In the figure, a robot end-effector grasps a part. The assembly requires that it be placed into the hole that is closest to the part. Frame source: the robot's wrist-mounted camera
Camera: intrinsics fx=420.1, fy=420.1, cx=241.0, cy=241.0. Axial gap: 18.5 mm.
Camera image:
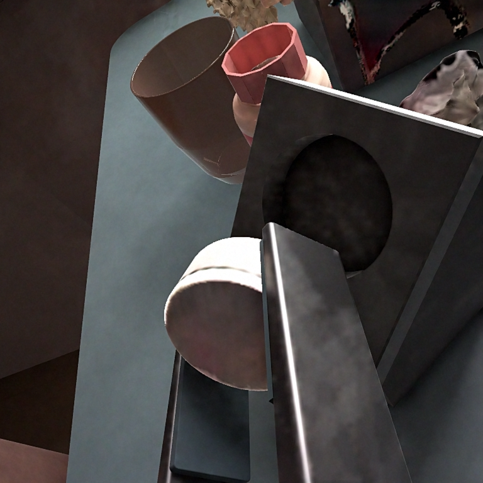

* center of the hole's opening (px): (319, 209)
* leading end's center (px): (253, 294)
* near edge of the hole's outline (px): (387, 181)
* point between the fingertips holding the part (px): (251, 296)
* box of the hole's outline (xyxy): [262, 133, 392, 280]
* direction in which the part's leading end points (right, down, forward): [0.29, -0.53, 0.80]
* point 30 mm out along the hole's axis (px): (257, 225)
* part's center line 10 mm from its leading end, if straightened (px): (230, 303)
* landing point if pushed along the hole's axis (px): (289, 278)
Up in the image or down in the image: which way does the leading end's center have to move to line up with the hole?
up
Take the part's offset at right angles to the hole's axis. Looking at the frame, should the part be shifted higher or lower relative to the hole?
Higher
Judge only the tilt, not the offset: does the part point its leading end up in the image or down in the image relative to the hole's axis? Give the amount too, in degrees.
27° up
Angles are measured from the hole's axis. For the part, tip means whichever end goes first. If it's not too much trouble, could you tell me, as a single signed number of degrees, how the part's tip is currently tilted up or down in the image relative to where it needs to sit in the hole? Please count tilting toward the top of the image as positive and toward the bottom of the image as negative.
+27°
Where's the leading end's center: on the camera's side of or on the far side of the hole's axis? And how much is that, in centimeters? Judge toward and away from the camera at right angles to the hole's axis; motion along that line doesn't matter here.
2.0 cm to the far side
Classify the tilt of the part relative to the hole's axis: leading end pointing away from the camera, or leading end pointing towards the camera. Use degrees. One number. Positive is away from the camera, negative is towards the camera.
13
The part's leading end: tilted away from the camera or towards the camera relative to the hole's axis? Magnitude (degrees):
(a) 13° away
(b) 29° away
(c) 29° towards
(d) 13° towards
a
